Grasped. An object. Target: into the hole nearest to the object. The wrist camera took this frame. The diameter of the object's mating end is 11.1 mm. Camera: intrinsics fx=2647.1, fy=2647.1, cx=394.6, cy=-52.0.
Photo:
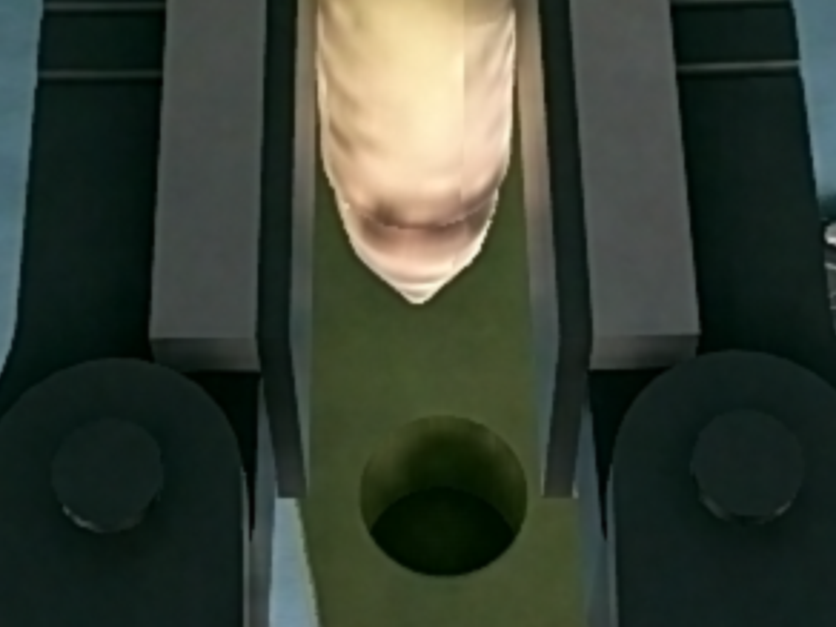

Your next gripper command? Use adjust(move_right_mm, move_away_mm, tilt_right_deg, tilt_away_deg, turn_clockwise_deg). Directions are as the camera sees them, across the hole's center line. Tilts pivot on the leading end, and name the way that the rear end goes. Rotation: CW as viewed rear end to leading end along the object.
adjust(2.2, -10.1, 1, -5, 0)
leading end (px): (417, 293)
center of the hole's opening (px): (443, 494)
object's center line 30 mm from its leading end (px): (415, 58)
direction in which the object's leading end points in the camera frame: [0.01, 0.60, 0.80]
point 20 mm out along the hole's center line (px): (446, 390)
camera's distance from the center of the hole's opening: 20.2 cm
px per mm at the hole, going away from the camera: 12.8
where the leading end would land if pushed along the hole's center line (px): (417, 368)
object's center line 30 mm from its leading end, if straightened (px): (419, 92)
